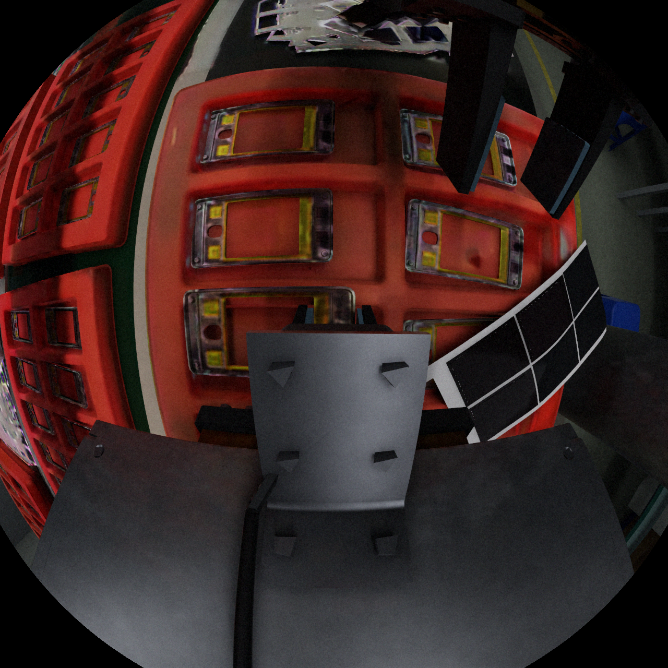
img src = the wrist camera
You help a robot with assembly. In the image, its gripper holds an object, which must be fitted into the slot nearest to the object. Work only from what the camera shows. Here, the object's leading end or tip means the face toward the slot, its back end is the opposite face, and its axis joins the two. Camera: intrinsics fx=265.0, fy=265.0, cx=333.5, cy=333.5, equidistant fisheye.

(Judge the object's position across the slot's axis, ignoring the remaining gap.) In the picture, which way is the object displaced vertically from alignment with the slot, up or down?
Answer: Up
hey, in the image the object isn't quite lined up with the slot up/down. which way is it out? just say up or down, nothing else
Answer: up
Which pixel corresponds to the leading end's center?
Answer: (265, 332)
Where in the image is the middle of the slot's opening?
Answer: (276, 357)
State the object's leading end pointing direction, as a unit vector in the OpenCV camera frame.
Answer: [0.00, -0.18, 0.98]
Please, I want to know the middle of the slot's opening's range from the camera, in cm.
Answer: 16.2 cm
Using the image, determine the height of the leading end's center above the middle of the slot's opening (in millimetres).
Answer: 14.8
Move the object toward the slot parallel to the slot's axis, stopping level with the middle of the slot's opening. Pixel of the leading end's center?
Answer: (271, 328)
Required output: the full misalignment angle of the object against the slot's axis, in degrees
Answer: 0
